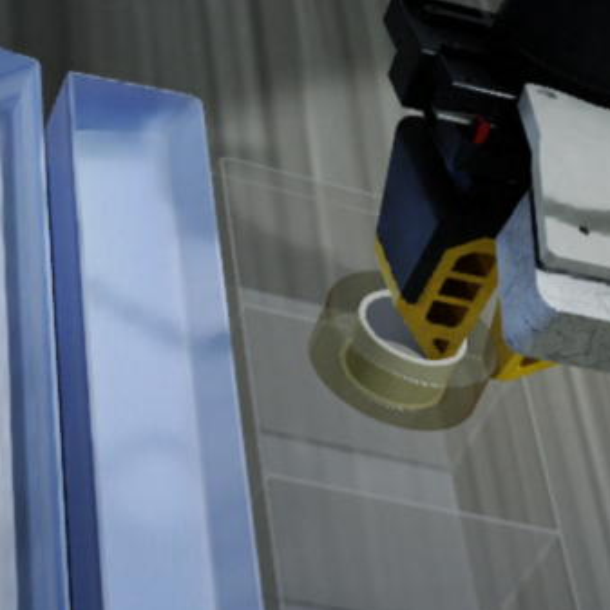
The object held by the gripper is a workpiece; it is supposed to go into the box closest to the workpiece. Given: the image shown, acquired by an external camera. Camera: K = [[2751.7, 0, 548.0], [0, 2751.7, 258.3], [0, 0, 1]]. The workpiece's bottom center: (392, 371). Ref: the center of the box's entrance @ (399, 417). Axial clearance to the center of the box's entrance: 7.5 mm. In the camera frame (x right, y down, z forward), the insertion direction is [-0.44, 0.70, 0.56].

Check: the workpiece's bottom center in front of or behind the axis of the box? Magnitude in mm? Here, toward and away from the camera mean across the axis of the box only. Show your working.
Bottom at (392, 371), box at (399, 417)
Gap along the axis ≈ 7.5 mm
Pushed straight in, it lands at (382, 388)
Its miss has a component of 15.7 px away from the viewer
Scale that way ≈ 2.08 px/mm
Offset = 15.7 / 2.08 = 7.5 mm
=> behind, 7.5 mm
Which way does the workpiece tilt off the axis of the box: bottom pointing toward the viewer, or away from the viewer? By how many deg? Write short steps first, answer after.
Bottom at (392, 371)
10 mm back along its center line: (404, 346)
If it were straight, that would be at (406, 348)
The difference has a component of 1.2 px away from the viewer
At about 2.04 px/mm, that's 1.2 / 2.04 = 0.6 mm
Its top leans asin(0.6 / 10) = 3° that way, so its bottom points toward the viewer
=> toward, 3 degrees
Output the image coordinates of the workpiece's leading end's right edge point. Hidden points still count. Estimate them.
(472, 412)
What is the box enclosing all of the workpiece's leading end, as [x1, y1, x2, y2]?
[307, 313, 476, 432]
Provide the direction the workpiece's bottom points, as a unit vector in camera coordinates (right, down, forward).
[-0.38, 0.77, 0.51]
